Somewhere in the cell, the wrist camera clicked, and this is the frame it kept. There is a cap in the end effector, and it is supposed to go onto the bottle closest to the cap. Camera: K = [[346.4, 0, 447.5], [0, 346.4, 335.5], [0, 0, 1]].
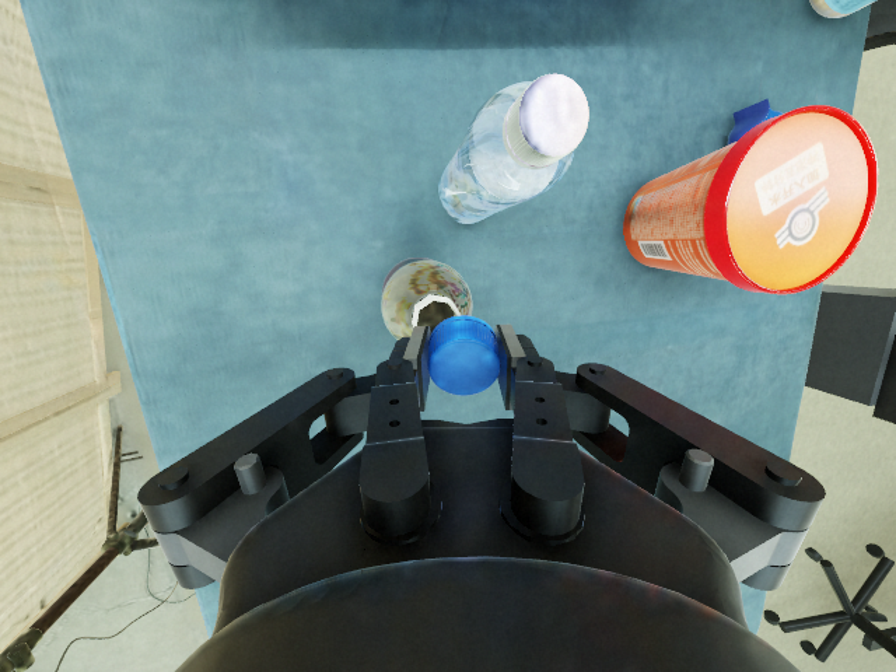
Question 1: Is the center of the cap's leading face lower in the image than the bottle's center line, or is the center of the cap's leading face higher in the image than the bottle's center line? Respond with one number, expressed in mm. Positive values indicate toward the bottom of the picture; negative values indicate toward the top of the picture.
6.5
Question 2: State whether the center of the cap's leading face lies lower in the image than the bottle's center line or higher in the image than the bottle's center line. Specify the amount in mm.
6.5 mm lower
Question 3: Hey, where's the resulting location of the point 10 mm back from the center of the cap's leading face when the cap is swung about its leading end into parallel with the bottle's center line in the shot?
(467, 351)
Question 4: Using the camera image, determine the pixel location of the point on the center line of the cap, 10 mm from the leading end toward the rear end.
(463, 358)
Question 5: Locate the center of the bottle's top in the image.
(437, 322)
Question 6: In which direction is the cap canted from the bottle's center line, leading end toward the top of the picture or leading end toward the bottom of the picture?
Up
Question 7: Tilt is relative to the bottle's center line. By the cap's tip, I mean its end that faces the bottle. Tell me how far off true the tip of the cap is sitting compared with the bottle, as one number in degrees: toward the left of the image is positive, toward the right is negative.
-9°
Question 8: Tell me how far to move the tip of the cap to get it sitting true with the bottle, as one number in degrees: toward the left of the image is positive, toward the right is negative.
9°
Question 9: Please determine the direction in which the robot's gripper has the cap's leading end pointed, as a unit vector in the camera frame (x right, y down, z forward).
[0.01, -0.53, 0.85]
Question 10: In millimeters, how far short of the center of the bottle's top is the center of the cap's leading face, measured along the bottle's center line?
Hard to tell from nearly end-on: roughly 17 to 36 mm. A side view would settle it.
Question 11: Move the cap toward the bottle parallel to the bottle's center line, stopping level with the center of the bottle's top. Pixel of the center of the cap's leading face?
(454, 334)
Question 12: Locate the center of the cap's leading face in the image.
(462, 345)
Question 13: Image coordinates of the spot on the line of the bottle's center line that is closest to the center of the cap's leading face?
(444, 331)
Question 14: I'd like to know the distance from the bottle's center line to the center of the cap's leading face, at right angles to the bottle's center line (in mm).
10.5
